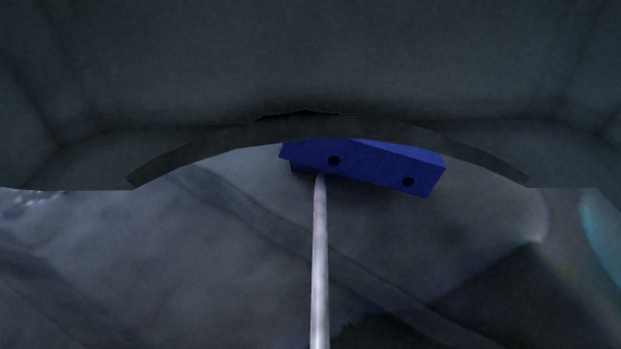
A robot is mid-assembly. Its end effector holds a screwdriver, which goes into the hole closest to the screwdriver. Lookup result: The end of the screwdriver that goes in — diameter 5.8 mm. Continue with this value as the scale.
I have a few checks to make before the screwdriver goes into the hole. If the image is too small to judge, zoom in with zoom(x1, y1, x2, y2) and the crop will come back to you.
zoom(270, 130, 370, 230)
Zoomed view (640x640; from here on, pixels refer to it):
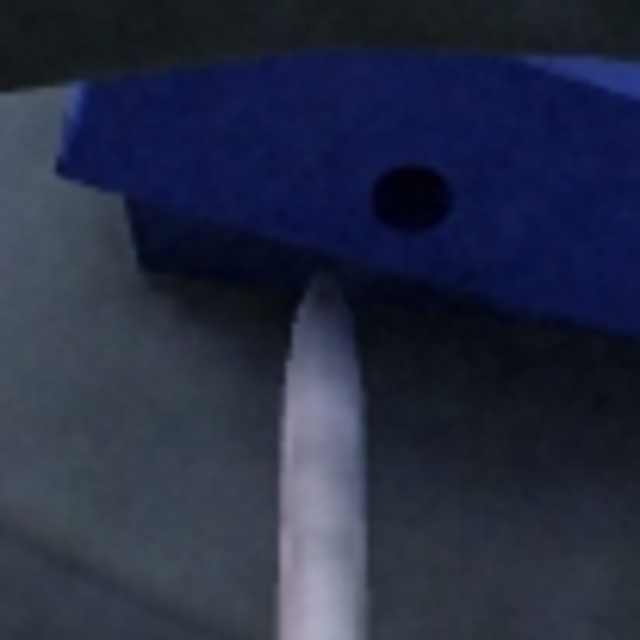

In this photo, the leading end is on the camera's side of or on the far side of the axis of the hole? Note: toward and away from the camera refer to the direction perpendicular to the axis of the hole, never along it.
far side

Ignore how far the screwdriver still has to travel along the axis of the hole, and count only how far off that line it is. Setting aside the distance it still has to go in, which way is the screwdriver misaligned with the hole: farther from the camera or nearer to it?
Farther

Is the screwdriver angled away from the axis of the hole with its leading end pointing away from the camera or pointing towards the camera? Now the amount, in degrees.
away, 3.6 degrees

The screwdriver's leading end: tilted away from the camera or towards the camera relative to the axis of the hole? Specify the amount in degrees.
away, 3.6 degrees

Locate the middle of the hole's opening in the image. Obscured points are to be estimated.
(412, 199)

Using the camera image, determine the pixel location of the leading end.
(323, 278)

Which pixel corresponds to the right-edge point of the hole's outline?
(453, 198)

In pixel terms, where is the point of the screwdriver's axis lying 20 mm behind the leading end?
(324, 425)

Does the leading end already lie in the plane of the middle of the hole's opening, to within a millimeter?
no

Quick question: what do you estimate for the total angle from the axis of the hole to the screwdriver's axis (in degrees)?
3.7 degrees
